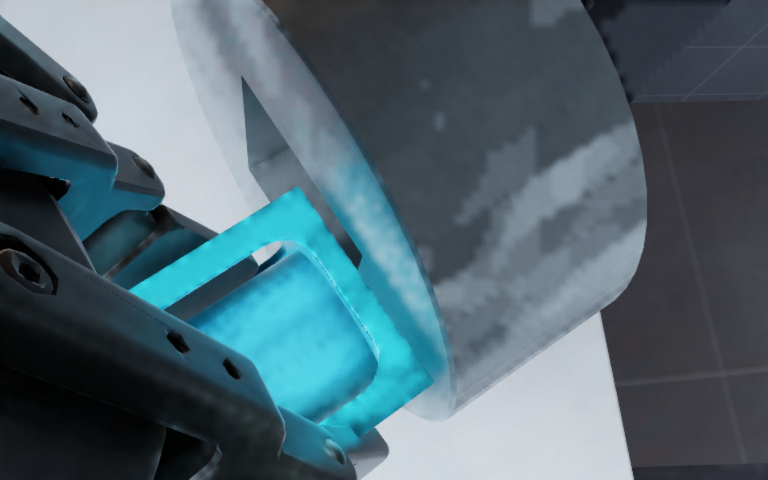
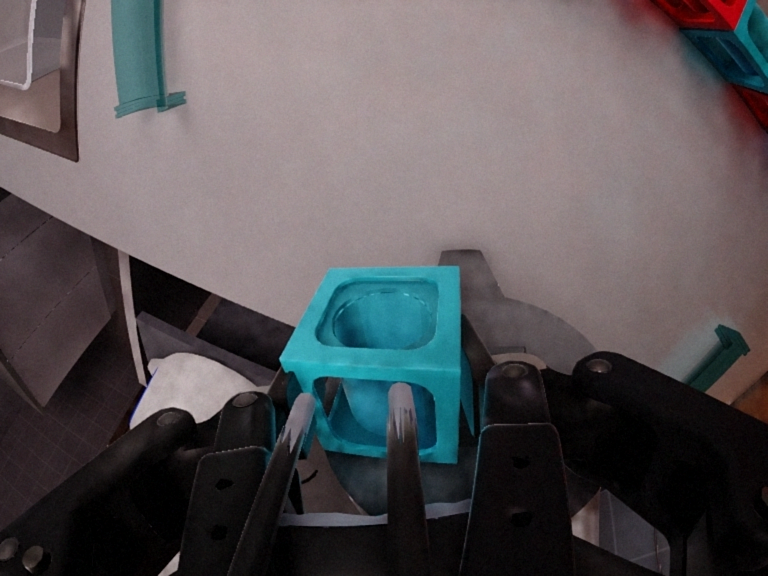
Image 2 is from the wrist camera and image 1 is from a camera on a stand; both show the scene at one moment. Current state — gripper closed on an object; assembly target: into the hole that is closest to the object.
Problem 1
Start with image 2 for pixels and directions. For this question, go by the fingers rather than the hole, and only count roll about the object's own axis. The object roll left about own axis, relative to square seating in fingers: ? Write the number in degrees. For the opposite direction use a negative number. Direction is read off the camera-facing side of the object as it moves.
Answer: 12

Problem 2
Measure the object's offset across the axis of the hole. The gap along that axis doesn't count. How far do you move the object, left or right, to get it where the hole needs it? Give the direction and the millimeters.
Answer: 28.6 mm right

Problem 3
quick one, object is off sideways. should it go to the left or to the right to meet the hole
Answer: to the right

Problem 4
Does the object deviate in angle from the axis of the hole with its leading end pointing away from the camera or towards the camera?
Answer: towards

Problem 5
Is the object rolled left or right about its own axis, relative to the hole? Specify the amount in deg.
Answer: left, 3°

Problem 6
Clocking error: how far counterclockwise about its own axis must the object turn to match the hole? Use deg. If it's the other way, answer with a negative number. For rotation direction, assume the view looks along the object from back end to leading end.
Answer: 3

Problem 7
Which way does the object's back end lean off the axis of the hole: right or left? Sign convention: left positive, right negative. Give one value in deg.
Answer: 1

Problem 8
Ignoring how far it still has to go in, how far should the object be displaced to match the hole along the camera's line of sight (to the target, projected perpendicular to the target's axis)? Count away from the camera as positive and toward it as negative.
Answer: +7.0 mm

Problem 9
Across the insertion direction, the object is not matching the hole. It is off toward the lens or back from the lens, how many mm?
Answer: Toward the lens, 7.0 mm.

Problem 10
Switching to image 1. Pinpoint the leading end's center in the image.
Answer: [357, 303]

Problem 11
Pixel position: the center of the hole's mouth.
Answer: [296, 206]

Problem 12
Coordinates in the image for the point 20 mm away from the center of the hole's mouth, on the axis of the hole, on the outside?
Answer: [221, 248]

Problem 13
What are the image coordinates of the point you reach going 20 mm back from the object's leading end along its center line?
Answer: [278, 356]

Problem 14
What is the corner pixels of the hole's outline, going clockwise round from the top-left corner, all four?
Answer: [241, 74], [363, 253], [342, 313], [248, 171]

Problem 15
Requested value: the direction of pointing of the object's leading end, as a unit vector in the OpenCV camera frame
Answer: [0.81, -0.53, 0.24]

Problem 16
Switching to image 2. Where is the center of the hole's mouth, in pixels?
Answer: [474, 391]

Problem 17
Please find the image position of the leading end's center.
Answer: [397, 405]

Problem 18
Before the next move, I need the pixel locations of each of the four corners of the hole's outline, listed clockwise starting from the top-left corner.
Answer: [416, 346], [524, 343], [543, 444], [409, 448]

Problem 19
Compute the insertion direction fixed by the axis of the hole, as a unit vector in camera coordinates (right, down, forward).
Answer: [0.12, 0.79, 0.61]

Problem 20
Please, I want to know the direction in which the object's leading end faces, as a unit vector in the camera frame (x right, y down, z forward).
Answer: [0.14, 0.83, 0.54]

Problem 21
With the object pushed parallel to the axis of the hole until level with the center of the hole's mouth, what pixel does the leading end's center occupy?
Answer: [398, 409]

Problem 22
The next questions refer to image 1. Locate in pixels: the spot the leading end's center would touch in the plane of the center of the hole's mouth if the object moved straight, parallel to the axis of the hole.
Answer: [368, 296]

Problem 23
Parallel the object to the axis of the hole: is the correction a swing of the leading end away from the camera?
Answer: yes
